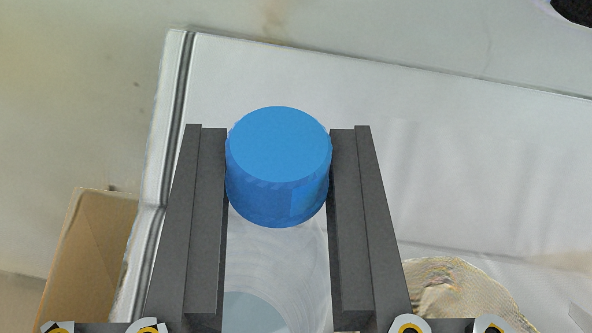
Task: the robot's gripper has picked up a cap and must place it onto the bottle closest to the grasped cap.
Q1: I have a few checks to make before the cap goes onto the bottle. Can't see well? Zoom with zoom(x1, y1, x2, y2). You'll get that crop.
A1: zoom(160, 120, 320, 280)
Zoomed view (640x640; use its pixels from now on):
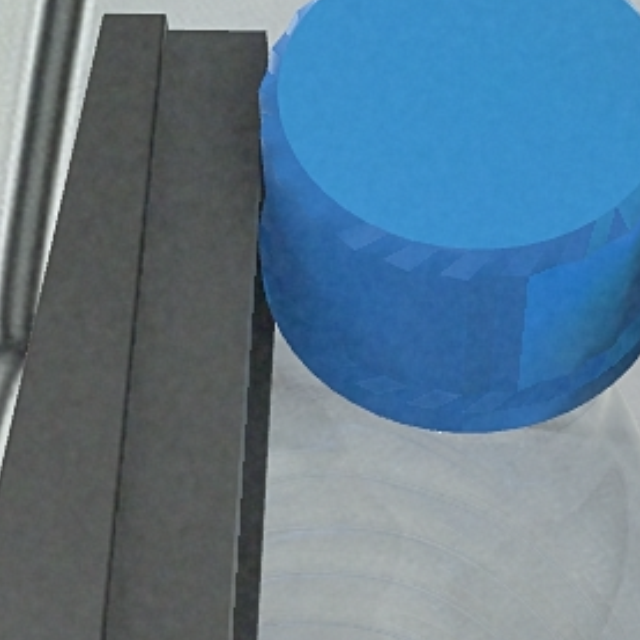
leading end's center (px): (467, 253)
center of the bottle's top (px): (479, 301)
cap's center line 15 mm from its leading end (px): (473, 138)
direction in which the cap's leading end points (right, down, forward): [-0.06, 0.59, 0.80]
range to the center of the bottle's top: 16.4 cm
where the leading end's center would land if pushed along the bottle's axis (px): (451, 313)
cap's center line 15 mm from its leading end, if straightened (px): (498, 141)
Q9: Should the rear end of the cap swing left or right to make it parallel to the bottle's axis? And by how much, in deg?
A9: 7° right
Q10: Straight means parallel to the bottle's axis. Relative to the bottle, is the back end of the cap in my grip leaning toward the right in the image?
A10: No
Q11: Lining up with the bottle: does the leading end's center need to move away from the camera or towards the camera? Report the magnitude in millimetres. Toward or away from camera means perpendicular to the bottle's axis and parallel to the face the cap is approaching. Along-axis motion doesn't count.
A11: 2.0 mm away
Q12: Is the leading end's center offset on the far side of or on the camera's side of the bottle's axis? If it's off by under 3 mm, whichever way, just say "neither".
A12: neither
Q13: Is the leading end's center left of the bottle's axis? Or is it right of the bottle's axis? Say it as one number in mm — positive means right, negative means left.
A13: -2.0
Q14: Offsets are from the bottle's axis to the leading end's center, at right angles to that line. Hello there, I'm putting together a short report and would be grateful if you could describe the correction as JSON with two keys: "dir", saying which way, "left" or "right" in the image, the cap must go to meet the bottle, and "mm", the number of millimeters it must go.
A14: {"dir": "right", "mm": 2.0}
